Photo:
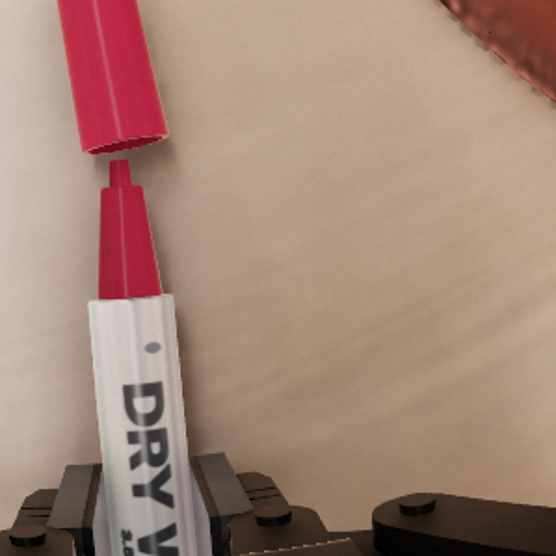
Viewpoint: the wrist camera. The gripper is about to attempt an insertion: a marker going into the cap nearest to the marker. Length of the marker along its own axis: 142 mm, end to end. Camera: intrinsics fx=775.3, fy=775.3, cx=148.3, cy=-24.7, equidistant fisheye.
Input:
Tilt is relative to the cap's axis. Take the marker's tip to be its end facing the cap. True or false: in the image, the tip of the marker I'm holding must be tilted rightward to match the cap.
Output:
False
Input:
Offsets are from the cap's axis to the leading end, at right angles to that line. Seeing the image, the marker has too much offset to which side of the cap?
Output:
The left
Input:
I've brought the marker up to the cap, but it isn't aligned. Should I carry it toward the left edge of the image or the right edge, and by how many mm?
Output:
The right edge, 1.8 mm
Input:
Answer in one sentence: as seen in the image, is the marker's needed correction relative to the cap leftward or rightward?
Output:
Its needed correction is rightward.
